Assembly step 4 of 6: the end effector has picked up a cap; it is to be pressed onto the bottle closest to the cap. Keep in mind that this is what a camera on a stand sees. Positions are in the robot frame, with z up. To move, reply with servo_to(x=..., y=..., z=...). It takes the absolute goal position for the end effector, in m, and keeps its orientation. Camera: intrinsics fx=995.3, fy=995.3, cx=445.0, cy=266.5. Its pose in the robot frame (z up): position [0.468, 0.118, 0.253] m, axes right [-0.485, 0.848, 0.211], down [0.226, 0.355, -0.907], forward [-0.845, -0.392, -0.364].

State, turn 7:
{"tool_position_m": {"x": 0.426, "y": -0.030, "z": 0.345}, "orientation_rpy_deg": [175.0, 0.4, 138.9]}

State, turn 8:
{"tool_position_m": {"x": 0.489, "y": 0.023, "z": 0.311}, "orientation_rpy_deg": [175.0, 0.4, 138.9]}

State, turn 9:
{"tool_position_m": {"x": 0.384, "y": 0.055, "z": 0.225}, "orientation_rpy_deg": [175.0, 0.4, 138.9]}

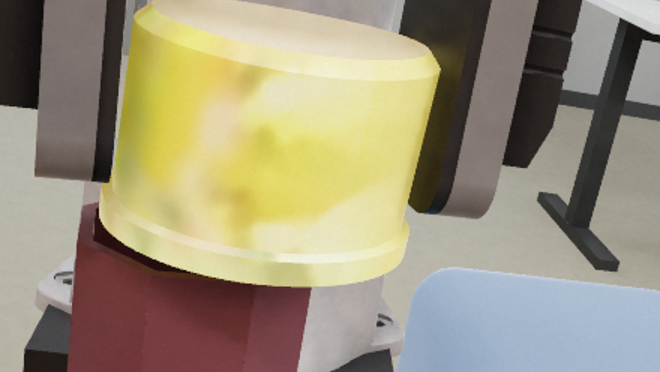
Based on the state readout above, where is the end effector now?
{"x": 0.384, "y": 0.055, "z": 0.225}

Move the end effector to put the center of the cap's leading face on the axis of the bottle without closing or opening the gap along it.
servo_to(x=0.384, y=0.047, z=0.225)

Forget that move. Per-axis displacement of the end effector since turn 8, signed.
{"x": -0.105, "y": 0.032, "z": -0.086}
